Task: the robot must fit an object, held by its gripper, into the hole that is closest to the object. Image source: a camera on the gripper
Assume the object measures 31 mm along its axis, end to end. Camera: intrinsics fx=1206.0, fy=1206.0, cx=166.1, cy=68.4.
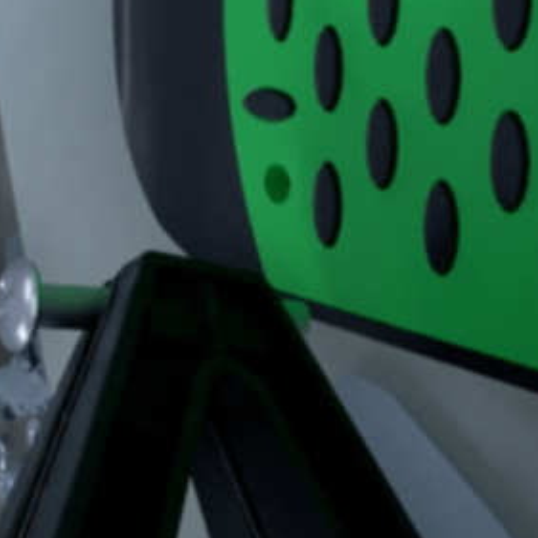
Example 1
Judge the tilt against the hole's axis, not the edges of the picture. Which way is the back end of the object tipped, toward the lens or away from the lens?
Away from the lens
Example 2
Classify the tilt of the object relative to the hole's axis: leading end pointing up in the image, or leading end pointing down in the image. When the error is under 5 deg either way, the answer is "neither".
Down
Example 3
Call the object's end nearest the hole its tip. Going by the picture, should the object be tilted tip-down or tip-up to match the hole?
tip-up
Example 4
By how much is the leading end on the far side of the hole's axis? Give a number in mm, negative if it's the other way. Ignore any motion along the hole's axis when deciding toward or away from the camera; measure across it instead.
-6
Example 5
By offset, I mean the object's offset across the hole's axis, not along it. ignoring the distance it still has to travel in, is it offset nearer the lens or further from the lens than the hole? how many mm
nearer the lens, 6 mm
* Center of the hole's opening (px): (277, 183)
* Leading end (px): (299, 321)
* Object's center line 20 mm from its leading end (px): (116, 310)
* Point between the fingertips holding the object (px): (171, 305)
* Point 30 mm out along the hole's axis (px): (22, 211)
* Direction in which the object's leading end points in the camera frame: [0.87, 0.15, 0.47]
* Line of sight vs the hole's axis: 51 deg
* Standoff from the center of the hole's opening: 5 mm
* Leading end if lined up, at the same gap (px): (243, 187)
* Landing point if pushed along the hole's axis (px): (333, 314)
